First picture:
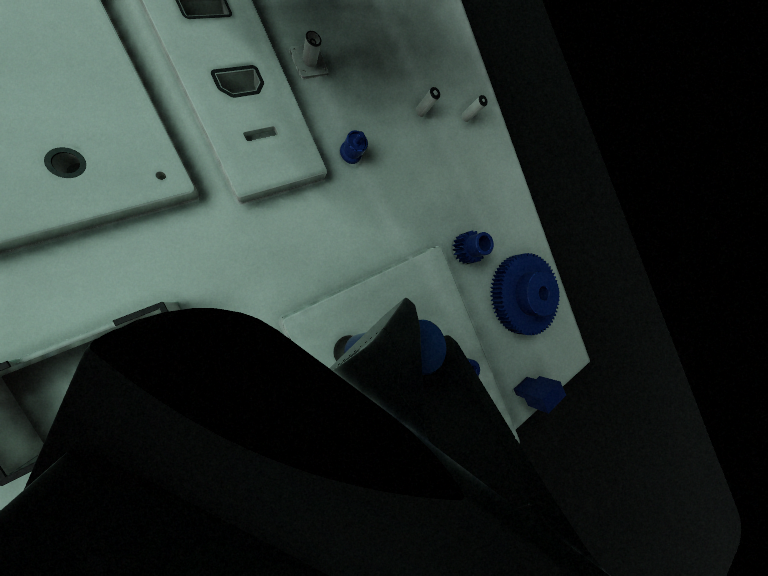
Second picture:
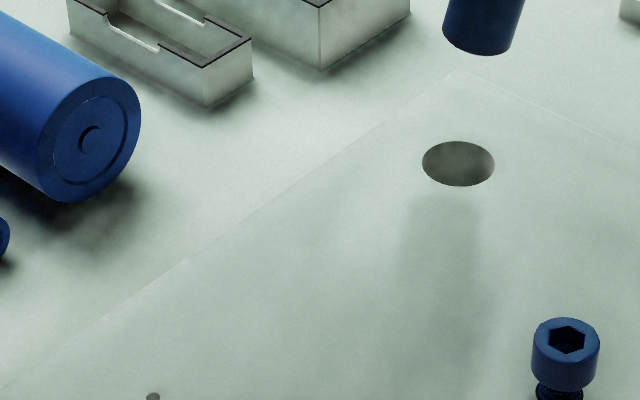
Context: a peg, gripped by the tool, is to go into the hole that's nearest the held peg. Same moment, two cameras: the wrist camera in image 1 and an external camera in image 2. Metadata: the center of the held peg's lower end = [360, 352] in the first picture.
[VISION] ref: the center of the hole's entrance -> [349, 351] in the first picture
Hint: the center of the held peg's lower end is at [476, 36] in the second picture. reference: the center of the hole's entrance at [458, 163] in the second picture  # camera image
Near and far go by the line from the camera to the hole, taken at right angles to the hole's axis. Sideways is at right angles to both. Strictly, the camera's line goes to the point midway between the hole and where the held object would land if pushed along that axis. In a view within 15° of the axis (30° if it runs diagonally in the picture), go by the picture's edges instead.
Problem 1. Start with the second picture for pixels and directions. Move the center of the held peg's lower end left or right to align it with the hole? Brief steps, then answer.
Leading end at [476, 36], hole at [458, 163]
Gap along the axis ≈ 31.4 mm
Pushed straight in, it lands at [468, 149]
Its miss has a component of 9.0 px right
Scale that way ≈ 4.31 px/mm
Offset = 9.0 / 4.31 = 2.1 mm
So: Left
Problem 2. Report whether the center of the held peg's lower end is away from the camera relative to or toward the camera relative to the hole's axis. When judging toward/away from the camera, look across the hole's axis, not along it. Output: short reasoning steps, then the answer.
The second picture: leading end at [476, 36], hole at [458, 163]
The first picture: leading end at [360, 352], hole at [349, 351]
Let g be the gap along the axis, d the offset away from the second picture's camera, and s the offset to the right in the second picture
s ≈ 2.1 mm
In the second picture it looks 28.0 mm out along the axis: 0.78 g + 0.62 d = 28.0
In the first picture it looks 4.7 mm out along the axis: 0.32 g - 0.95 d - 0.02 s = 4.7
Solving: g = 31.4 mm, d = 5.6 mm
So: Away
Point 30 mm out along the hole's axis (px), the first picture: [367, 361]
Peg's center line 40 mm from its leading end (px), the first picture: [409, 347]
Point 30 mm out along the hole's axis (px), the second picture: [465, 55]
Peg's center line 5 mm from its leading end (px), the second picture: [481, 17]
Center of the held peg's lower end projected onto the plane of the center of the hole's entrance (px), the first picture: [342, 343]
